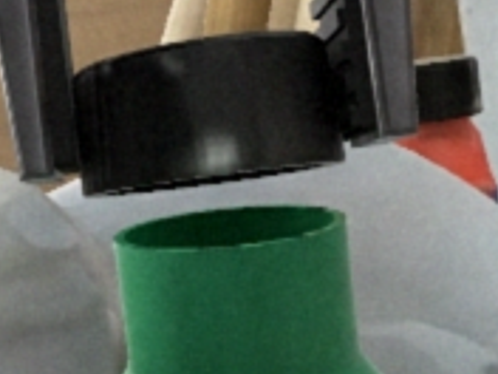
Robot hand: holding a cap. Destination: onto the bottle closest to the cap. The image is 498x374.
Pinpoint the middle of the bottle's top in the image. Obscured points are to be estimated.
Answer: (226, 226)
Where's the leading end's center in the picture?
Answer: (210, 180)
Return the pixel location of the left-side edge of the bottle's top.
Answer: (112, 237)
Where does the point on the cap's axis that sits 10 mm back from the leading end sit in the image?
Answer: (200, 109)
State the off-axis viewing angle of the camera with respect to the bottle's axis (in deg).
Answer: 80
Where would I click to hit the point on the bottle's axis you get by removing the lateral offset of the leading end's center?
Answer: (223, 198)
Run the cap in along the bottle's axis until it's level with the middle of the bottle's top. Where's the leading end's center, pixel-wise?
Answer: (213, 206)
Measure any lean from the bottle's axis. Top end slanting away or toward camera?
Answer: away
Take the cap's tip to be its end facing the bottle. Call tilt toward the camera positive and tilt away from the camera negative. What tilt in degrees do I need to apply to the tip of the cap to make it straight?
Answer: -10°
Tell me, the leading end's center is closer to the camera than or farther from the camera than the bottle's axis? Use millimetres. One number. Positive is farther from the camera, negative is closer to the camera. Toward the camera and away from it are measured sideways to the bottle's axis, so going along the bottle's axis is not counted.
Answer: 16.5
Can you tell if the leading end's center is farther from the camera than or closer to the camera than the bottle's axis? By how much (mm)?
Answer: 16.5 mm farther
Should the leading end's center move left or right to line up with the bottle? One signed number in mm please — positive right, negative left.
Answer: 1.3
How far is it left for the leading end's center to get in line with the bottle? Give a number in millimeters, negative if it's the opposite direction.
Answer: -1.3
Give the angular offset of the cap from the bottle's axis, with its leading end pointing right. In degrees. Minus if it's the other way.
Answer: 2
